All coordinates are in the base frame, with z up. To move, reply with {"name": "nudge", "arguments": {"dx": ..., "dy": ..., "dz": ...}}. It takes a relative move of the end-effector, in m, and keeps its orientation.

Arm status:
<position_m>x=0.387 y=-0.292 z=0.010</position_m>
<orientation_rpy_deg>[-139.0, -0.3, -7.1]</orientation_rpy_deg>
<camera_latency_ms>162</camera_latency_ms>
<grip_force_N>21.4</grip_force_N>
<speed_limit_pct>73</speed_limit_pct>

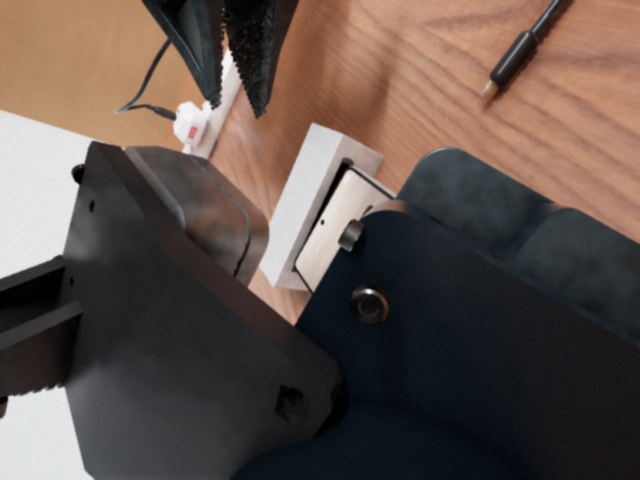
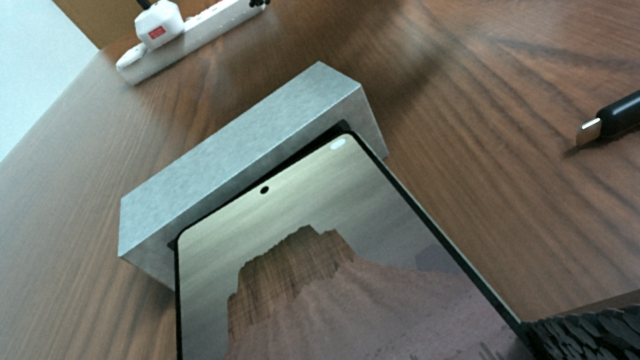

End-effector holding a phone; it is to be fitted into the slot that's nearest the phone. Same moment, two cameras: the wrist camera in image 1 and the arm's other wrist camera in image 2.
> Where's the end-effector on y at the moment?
-0.292
